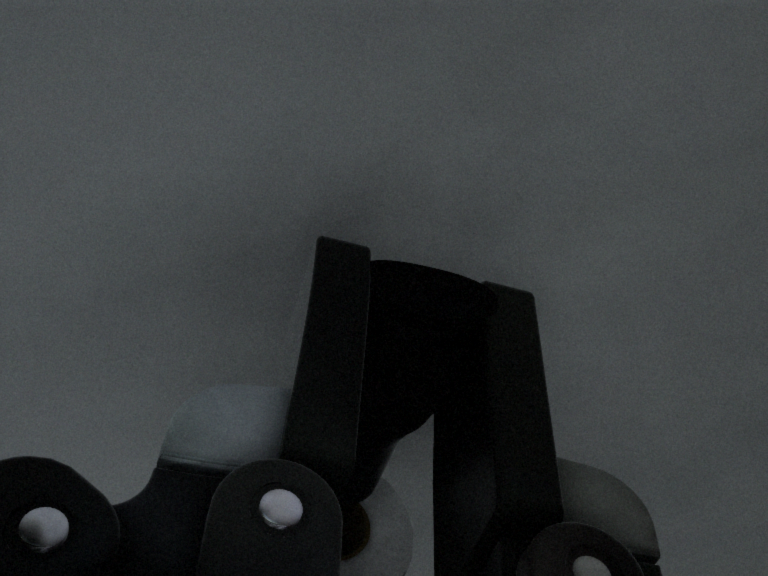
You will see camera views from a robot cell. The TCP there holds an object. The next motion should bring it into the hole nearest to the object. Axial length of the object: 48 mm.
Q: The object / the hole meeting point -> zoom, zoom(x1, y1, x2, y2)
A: zoom(170, 160, 580, 570)
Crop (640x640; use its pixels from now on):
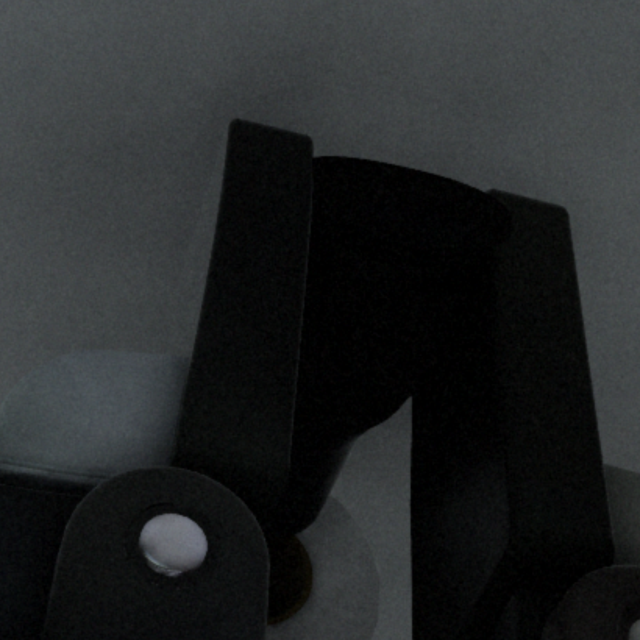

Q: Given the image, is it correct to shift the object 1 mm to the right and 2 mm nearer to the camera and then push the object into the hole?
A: Not yet. Swing the object's rear end 7 degrees further from the camera, pivoting on its leading end. Then make that move, and push it straight in.

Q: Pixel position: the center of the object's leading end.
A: (272, 492)

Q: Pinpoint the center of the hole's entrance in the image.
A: (248, 567)

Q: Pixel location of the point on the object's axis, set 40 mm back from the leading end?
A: (379, 256)

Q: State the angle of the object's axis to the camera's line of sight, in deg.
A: 32 degrees

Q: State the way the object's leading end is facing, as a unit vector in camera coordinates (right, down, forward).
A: [-0.26, 0.65, 0.72]

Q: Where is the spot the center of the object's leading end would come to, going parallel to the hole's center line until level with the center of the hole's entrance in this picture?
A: (247, 546)

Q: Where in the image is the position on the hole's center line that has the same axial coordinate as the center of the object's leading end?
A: (274, 513)
